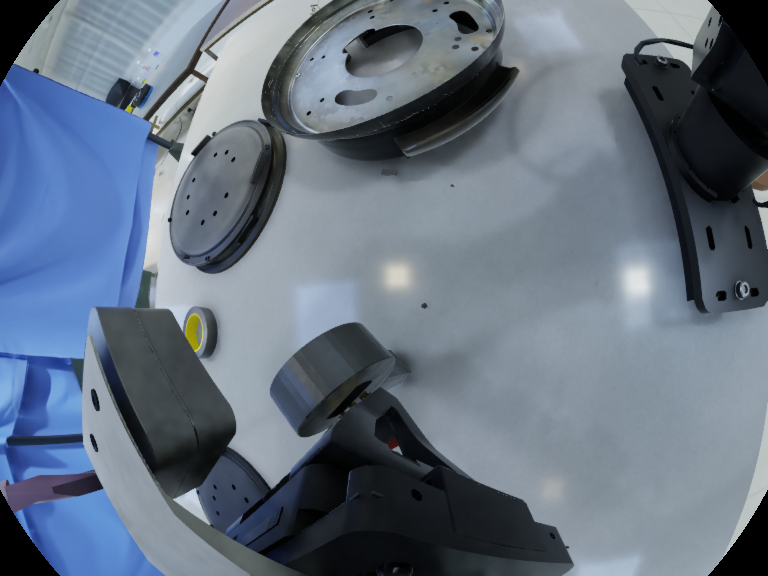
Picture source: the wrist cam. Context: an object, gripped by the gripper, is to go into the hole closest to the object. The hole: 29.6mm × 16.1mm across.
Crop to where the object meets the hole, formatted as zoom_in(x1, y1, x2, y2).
zoom_in(290, 350, 430, 490)
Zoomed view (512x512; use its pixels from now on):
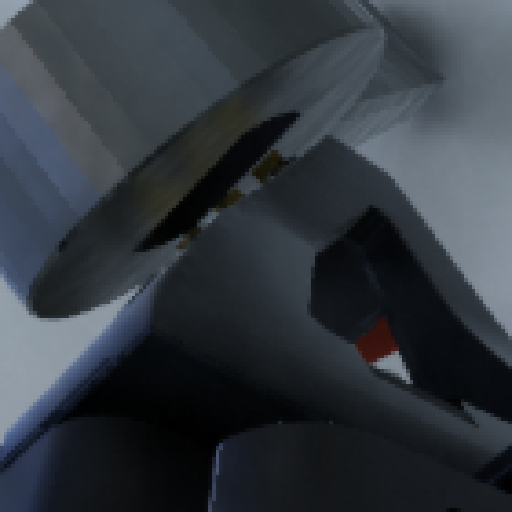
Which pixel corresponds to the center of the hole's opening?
[217, 184]
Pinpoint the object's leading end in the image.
[224, 199]
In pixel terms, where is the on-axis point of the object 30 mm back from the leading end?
[377, 349]
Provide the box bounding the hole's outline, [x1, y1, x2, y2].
[132, 111, 301, 252]
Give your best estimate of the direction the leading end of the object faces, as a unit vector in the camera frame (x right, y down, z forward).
[-0.71, -0.64, 0.30]
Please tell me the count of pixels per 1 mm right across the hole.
7.2
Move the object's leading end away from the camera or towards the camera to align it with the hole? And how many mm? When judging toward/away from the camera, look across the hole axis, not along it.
Unclear from this view: probably between 13 mm towards and 2 mm towards. I'd look again from closer, or from another side.
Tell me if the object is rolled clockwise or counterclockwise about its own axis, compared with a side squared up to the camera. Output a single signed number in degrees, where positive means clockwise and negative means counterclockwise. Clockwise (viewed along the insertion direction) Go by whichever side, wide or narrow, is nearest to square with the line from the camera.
-22
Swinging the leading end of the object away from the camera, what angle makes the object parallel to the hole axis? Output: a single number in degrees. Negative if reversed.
5
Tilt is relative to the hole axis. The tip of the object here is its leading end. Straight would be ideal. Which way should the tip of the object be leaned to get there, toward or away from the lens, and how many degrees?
Away from the lens, 5°
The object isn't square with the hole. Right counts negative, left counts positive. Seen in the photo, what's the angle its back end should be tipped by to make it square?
4°
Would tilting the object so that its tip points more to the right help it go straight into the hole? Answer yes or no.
yes
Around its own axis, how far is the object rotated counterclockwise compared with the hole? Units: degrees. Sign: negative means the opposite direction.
-9
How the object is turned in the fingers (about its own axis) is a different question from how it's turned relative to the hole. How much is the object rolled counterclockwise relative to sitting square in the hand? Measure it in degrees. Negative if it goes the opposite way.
-10
